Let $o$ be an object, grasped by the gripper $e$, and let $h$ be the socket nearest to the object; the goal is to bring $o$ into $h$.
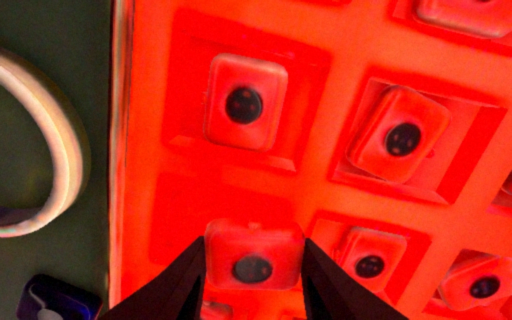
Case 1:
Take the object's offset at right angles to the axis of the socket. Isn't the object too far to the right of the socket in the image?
Yes
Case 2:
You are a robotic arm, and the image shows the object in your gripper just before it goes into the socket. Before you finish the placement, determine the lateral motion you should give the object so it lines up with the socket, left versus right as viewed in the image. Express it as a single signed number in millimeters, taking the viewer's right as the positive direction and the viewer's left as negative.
-18.3 mm
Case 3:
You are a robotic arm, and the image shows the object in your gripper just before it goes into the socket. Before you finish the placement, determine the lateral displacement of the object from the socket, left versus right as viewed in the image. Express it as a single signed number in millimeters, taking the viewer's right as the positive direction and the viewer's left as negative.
+18.3 mm
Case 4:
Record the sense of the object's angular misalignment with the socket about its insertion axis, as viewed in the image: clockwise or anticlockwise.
anticlockwise
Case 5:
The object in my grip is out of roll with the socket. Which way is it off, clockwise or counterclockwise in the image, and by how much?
Counterclockwise, by 11°.
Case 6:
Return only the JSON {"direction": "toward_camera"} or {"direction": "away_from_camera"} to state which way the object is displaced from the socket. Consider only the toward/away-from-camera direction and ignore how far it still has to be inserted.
{"direction": "toward_camera"}
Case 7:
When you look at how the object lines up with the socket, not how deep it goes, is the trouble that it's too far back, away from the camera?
No
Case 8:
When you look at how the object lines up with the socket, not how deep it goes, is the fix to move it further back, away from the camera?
Yes
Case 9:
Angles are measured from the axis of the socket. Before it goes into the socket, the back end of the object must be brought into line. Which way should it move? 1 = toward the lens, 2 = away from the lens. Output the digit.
1
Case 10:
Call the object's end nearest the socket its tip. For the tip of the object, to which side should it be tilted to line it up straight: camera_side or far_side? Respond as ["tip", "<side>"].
["tip", "far_side"]
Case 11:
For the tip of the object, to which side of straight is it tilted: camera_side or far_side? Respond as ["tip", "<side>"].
["tip", "camera_side"]
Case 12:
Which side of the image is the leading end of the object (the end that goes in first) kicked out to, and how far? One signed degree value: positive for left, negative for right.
2°
